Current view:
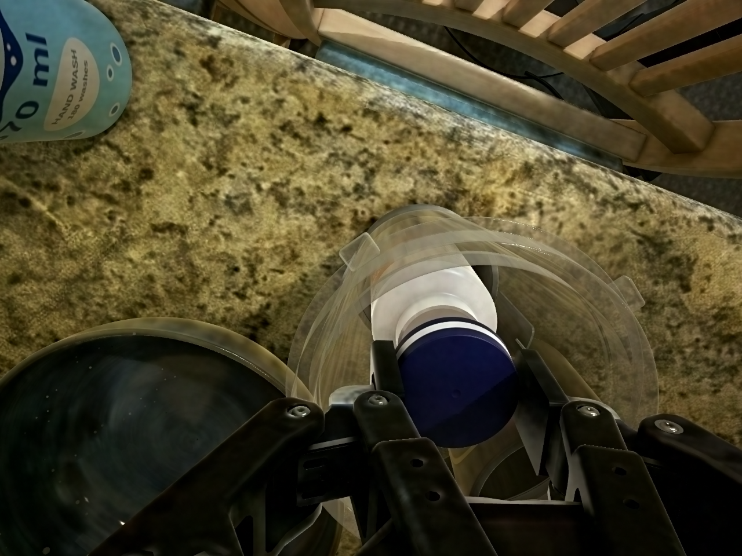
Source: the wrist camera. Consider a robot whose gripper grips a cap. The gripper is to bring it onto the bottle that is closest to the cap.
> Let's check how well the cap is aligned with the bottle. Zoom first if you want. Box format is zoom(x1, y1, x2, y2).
zoom(340, 260, 560, 480)
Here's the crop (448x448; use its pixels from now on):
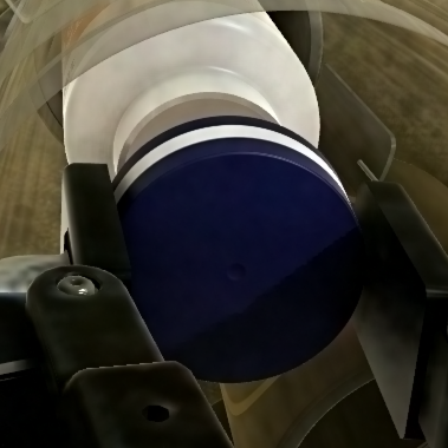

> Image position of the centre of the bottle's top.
[206, 176]

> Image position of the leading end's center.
[223, 230]

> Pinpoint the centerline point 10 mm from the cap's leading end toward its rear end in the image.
[232, 261]

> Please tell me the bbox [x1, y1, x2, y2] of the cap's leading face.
[98, 114, 349, 339]

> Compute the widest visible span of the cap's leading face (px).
251 px

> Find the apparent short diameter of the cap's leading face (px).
224 px

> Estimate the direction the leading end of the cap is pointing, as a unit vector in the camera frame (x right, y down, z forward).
[0.00, -0.29, 0.96]

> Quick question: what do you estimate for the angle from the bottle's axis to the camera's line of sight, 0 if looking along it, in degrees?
25.1°

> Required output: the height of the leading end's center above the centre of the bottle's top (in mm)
17.9 mm

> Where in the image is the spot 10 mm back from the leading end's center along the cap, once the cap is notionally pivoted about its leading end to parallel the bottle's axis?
[233, 260]

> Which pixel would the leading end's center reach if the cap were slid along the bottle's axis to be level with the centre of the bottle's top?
[208, 184]

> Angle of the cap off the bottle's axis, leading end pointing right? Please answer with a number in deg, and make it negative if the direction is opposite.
+0.5

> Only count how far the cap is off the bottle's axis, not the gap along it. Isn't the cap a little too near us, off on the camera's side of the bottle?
No

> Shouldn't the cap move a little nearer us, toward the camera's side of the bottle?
Yes
